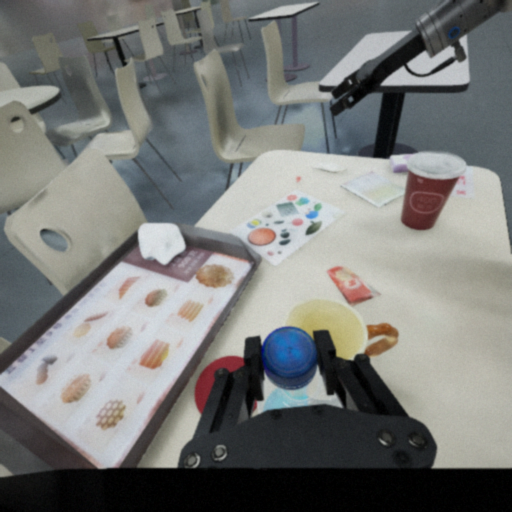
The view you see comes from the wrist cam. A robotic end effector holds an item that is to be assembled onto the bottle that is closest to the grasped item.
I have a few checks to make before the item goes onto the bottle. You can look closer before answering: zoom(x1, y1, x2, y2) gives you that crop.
zoom(230, 330, 350, 450)
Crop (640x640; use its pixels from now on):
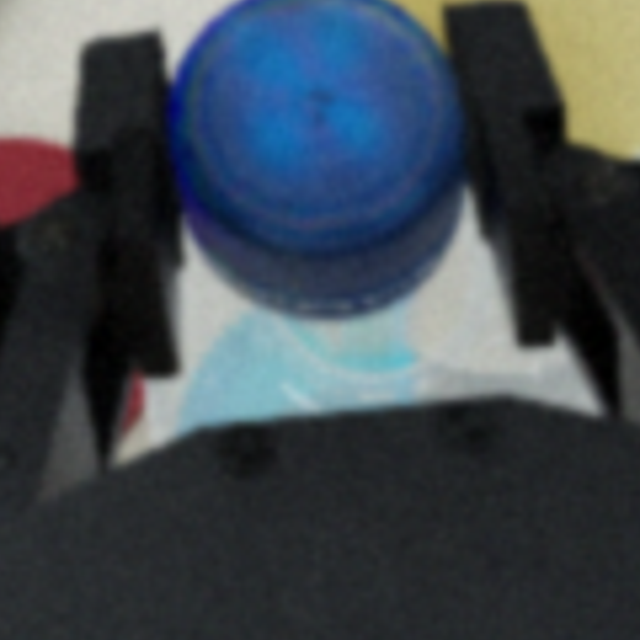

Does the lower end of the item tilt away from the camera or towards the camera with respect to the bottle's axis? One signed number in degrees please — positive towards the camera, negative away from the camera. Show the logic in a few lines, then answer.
If it were straight, the item would be seen about 26° from end-on
It's seen about 25° from end-on
Its rear end leans 26 - 25 = 1° towards the camera, so its lower end points away from the camera
Answer: -1

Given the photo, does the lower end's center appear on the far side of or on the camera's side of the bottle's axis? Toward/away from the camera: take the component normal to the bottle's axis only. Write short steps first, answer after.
Lower end at (320, 178), bottle at (364, 211)
Gap along the axis ≈ 23.2 mm
Pushed straight on, it lands at (327, 268)
Its miss has a component of 56.6 px towards the camera
Scale that way ≈ 8.05 px/mm
Offset = 56.6 / 8.05 = 7.0 mm
Answer: camera's side

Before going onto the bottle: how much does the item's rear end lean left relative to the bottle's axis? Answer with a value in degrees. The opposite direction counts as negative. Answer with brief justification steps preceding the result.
Lower end at (320, 178)
10 mm back along its center line: (316, 135)
If it were straight, that would be at (316, 134)
The difference has a component of 0.4 px left
At about 9.45 px/mm, that's 0.4 / 9.45 = 0.0 mm
Its rear end leans asin(0.0 / 10) = 0° that way
Answer: 0
